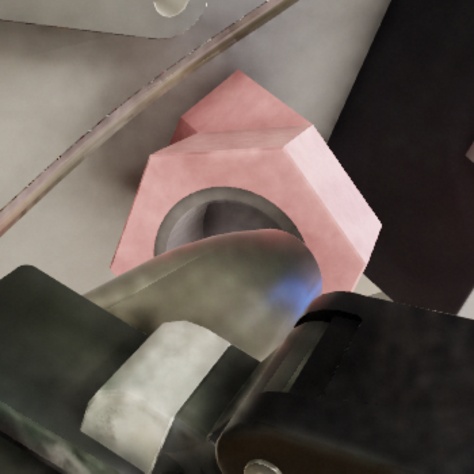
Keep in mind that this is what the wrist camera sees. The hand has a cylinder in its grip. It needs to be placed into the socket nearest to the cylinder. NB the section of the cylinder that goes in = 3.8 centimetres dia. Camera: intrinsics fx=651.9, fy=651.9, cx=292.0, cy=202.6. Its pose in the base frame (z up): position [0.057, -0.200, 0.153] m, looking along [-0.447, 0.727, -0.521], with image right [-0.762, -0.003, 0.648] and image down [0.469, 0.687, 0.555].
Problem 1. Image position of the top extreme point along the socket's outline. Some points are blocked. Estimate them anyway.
[228, 199]
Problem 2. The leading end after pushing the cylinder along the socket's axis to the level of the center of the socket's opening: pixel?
[295, 254]
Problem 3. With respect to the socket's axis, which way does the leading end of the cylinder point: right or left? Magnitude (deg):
right, 17°
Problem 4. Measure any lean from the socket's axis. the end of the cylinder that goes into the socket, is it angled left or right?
right
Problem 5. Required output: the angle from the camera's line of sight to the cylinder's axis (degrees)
40°
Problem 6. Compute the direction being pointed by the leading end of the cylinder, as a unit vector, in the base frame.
[-0.89, 0.38, -0.26]
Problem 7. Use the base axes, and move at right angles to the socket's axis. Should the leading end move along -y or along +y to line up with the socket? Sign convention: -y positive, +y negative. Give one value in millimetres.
-7.6
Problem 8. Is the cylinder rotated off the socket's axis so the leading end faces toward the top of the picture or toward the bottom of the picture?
up
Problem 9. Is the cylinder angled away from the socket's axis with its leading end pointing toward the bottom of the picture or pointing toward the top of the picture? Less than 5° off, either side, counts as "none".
none
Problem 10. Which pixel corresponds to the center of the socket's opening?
[230, 267]
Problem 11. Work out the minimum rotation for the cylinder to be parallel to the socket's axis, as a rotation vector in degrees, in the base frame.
[-3, -14, -9]
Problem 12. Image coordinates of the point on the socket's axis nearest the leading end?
[213, 285]
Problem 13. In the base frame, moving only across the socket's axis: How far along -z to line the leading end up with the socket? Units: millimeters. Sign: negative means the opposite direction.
13.1
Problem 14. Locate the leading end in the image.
[283, 272]
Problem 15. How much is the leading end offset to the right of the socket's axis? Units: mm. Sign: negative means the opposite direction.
19.6
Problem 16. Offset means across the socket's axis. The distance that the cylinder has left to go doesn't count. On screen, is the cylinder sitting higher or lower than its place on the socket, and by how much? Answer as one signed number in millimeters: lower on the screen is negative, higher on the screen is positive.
+6.0 mm
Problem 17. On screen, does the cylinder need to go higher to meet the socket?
No
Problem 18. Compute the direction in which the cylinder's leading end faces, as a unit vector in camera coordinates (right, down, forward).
[0.51, -0.30, 0.81]
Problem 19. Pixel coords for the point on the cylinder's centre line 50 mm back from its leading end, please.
[153, 367]
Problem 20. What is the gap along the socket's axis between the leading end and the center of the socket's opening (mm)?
13.8 mm
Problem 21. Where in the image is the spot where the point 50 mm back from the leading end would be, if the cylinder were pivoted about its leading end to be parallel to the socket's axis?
[216, 369]
